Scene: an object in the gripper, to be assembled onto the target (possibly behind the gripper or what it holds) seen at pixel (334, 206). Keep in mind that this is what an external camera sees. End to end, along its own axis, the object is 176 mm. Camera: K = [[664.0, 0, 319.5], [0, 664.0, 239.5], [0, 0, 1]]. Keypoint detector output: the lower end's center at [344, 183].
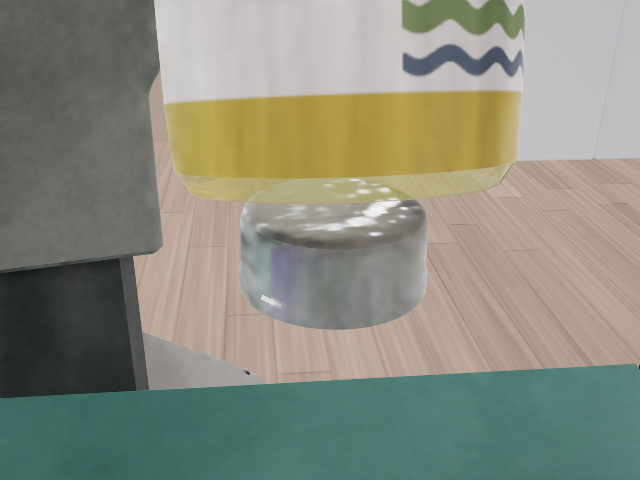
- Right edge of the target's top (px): [427, 209]
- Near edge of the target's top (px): [332, 247]

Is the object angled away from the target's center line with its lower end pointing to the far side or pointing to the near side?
Near side

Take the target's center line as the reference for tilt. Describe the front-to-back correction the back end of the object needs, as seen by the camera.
Leaning toward the camera
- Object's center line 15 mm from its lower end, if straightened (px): [346, 105]

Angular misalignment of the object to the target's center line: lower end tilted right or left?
Right

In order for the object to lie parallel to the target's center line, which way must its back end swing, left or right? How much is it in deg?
3 degrees right
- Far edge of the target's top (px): [335, 175]
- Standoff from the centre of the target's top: 9.0 mm
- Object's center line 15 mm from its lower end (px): [342, 103]

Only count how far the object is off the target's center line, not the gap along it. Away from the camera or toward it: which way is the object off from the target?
toward

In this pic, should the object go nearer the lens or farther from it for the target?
Farther
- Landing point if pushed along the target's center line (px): [343, 226]
